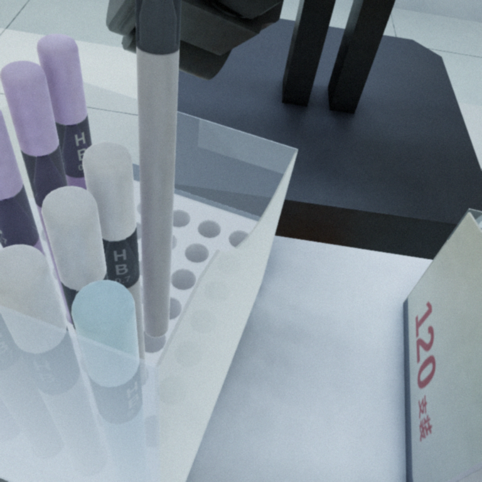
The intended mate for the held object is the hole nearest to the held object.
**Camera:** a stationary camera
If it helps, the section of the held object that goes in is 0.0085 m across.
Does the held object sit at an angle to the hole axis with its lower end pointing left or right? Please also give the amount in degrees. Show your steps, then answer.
Lower end at [156, 328]
50 mm back along its center line: [156, 221]
If it were straight, that would be at [154, 235]
The difference has a component of 2.9 px right
At about 3.8 px/mm, that's 2.9 / 3.8 = 0.8 mm
Its back end leans asin(0.8 / 50) = 1° that way, so its lower end points left
=> Left, 1°
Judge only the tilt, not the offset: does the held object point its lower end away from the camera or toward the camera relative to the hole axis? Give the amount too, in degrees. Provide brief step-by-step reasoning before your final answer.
Lower end at [156, 328]
50 mm back along its center line: [156, 221]
If it were straight, that would be at [154, 235]
The difference has a component of 14.7 px away from the camera
At about 2.86 px/mm, that's 14.7 / 2.86 = 5.1 mm
Its back end leans asin(5.1 / 50) = 6° that way, so its lower end points toward the camera
=> Toward, 6°
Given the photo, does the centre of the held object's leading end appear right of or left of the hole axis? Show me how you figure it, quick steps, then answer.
Lower end at [156, 328], hole at [151, 339]
Gap along the axis ≈ 3.3 mm
Pushed straight in, it lands at [156, 333]
Its miss has a component of 4.6 px right
Scale that way ≈ 2.95 px/mm
Offset = 4.6 / 2.95 = 1.6 mm
=> Right
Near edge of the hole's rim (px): [152, 352]
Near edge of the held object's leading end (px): [156, 339]
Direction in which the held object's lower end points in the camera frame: [-0.12, 0.71, 0.70]
